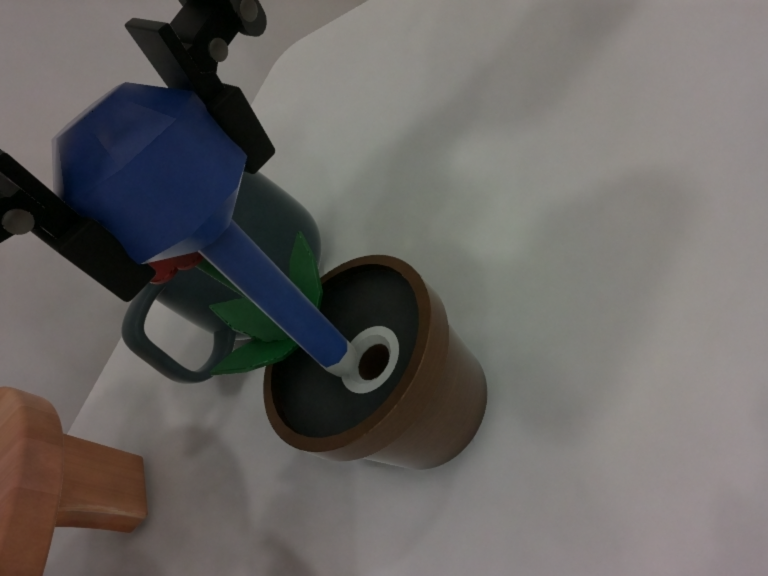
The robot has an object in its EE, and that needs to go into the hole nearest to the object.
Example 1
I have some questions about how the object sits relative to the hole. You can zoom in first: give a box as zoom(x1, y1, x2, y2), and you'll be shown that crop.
zoom(260, 270, 430, 440)
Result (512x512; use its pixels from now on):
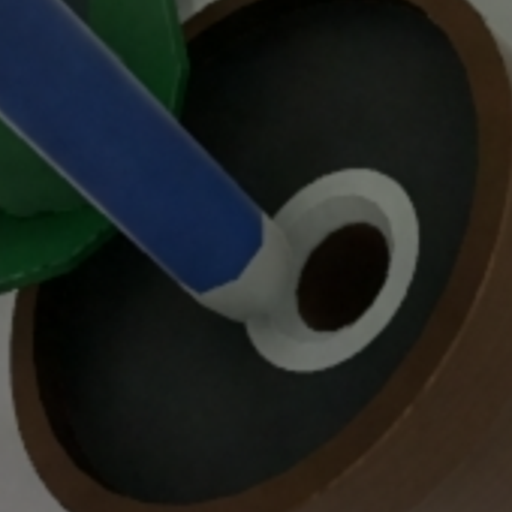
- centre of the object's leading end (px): (257, 283)
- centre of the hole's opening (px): (327, 266)
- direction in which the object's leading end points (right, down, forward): [0.48, 0.62, 0.62]
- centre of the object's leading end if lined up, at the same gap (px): (305, 252)
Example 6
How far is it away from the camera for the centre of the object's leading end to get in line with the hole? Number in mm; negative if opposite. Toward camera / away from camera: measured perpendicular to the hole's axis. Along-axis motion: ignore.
-3
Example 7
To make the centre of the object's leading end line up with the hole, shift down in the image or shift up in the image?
up
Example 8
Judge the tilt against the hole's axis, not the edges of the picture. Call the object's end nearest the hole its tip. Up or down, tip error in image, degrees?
Down 9°
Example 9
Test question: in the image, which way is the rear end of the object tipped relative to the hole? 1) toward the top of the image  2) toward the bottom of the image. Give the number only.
1
